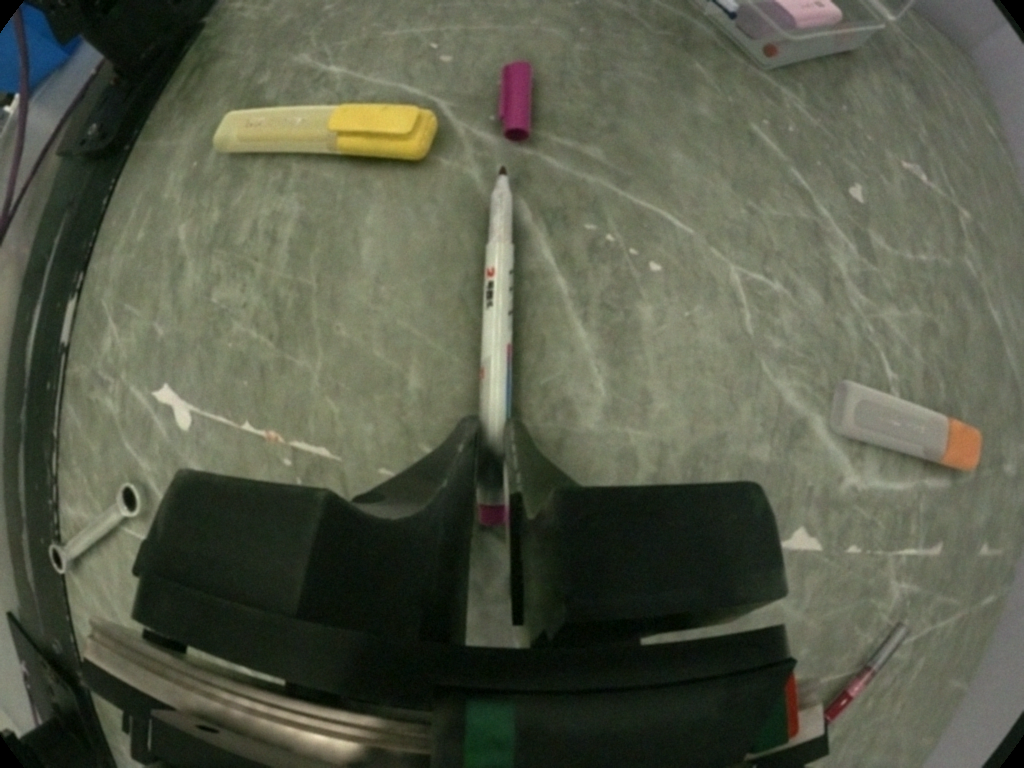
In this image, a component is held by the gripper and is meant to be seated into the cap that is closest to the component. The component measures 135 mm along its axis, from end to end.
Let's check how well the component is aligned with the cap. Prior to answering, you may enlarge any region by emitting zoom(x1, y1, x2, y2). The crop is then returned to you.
zoom(420, 90, 580, 250)
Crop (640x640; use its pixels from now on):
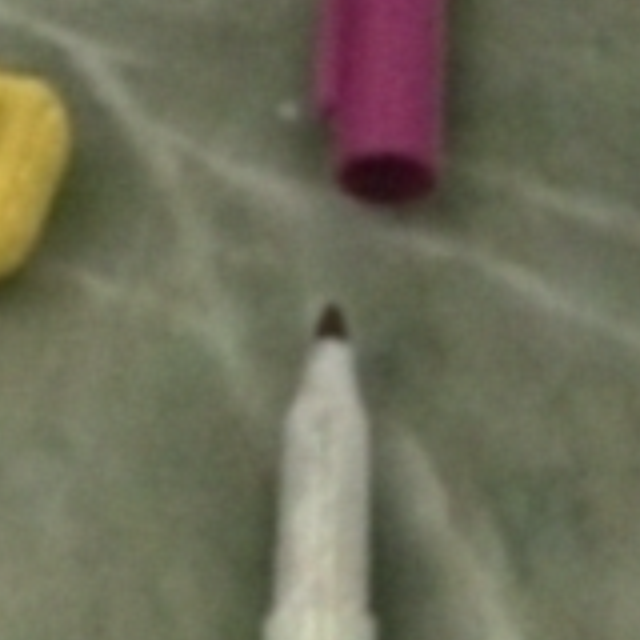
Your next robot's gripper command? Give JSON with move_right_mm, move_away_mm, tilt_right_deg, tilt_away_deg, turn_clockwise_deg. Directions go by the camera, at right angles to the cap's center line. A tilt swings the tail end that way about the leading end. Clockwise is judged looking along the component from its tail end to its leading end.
{"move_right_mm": 4.9, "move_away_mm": 1.6, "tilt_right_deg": 0, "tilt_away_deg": 1, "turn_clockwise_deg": 0}
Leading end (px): [332, 303]
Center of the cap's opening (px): [385, 179]
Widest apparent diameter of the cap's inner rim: 90 px
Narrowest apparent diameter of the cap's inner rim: 50 px
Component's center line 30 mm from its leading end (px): [321, 571]
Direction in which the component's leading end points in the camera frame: [0.03, -1.00, 0.06]
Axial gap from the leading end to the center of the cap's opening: 17.2 mm
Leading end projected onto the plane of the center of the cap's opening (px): [338, 168]
